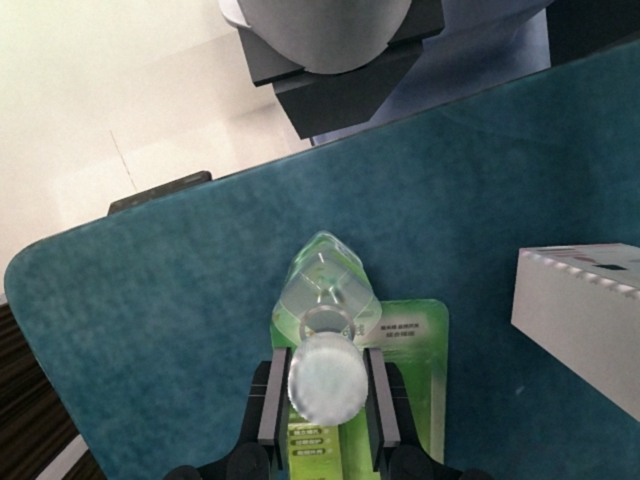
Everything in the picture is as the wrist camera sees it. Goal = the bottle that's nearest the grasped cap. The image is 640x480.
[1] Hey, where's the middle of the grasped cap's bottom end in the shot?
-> [327, 366]
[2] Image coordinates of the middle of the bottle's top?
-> [327, 331]
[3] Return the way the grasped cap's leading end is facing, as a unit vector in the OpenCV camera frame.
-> [0.01, -0.05, 1.00]
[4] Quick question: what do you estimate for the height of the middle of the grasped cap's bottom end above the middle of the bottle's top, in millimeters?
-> 36.5 mm
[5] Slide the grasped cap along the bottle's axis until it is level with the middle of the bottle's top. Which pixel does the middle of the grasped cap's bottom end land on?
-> [326, 326]
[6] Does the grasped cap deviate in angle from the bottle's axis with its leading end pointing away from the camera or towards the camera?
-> Away
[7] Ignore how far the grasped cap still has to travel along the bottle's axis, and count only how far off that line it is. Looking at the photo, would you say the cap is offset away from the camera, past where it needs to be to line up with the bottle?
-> No
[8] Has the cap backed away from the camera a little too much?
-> No
